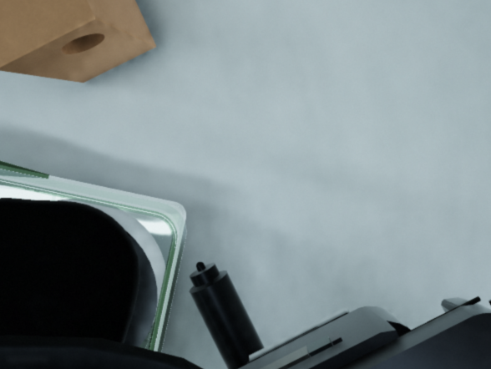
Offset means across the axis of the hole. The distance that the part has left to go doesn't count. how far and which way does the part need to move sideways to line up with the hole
3.8 mm left

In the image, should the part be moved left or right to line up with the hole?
Left

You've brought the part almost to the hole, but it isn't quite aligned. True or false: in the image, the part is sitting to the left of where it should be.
False

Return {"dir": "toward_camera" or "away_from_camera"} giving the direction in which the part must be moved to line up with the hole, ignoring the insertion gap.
{"dir": "away_from_camera"}

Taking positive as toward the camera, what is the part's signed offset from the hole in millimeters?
+5.3 mm

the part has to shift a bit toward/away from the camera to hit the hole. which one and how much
away, 5.3 mm
